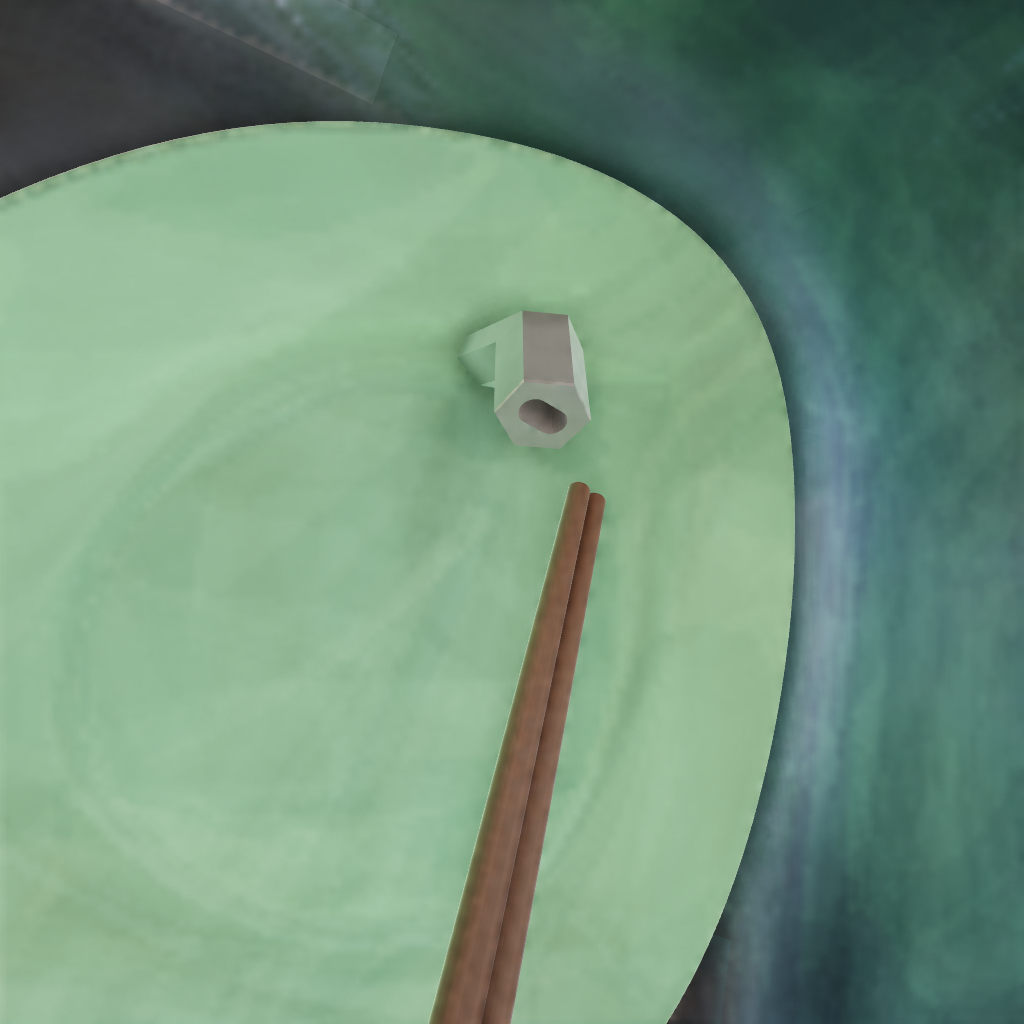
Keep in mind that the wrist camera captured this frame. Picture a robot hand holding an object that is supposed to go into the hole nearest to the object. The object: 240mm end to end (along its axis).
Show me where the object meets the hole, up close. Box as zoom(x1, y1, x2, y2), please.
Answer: zoom(450, 360, 760, 670)
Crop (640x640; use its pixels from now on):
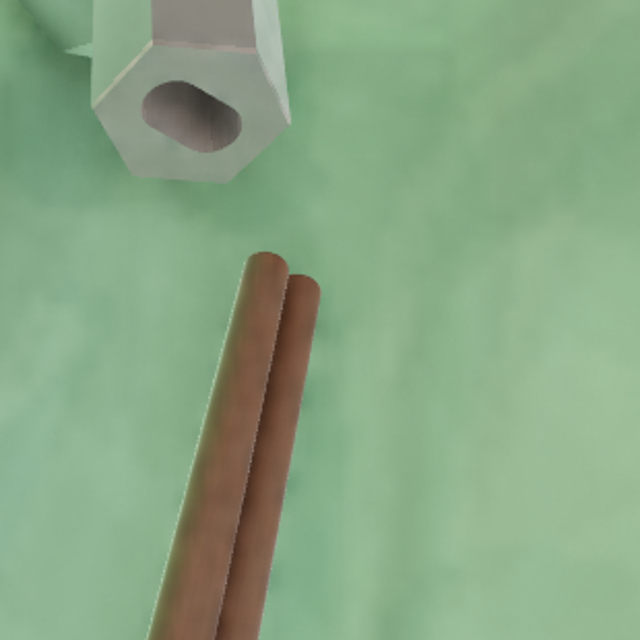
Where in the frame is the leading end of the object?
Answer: (284, 274)
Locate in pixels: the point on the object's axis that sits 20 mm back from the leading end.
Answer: (242, 460)
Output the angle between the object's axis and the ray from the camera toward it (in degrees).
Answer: 50°
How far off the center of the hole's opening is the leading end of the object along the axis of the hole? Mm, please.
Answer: 15.5 mm
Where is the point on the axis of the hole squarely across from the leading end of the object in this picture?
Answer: (197, 237)
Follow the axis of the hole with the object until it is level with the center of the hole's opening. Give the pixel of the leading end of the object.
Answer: (272, 155)
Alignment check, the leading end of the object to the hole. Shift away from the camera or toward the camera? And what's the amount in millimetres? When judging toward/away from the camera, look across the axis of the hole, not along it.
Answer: toward, 5.6 mm
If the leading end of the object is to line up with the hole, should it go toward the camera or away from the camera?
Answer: toward
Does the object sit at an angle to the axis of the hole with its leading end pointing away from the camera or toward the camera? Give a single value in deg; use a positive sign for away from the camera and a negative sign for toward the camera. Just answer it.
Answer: -1
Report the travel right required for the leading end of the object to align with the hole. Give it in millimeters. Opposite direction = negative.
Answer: -7.3
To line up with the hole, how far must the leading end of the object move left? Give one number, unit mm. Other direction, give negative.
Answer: +7.3
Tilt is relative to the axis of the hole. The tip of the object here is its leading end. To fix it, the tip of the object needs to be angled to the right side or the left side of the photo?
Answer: It needs to be angled to the left side.
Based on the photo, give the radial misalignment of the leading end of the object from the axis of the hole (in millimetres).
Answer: 9.2 mm
